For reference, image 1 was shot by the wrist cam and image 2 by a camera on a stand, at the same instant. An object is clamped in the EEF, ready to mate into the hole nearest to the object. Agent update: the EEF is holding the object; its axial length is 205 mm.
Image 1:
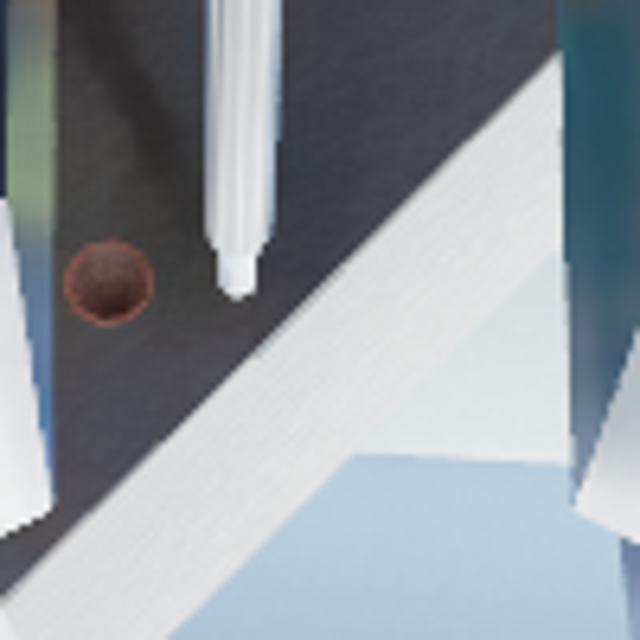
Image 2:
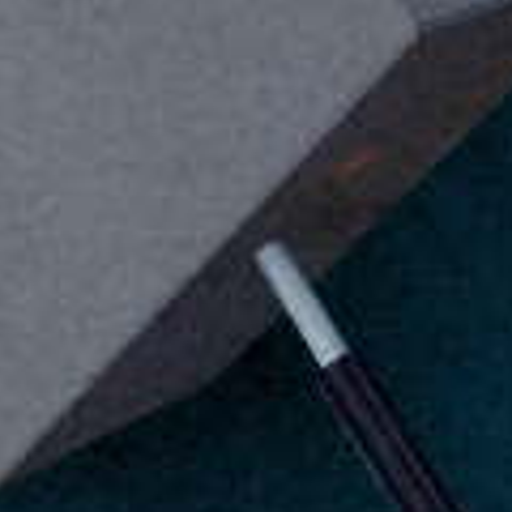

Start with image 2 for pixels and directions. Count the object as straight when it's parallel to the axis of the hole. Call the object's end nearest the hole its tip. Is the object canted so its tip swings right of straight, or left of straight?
Right
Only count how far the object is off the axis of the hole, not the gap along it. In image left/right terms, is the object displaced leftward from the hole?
Yes
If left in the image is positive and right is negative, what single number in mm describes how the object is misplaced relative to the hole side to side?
+8.3 mm
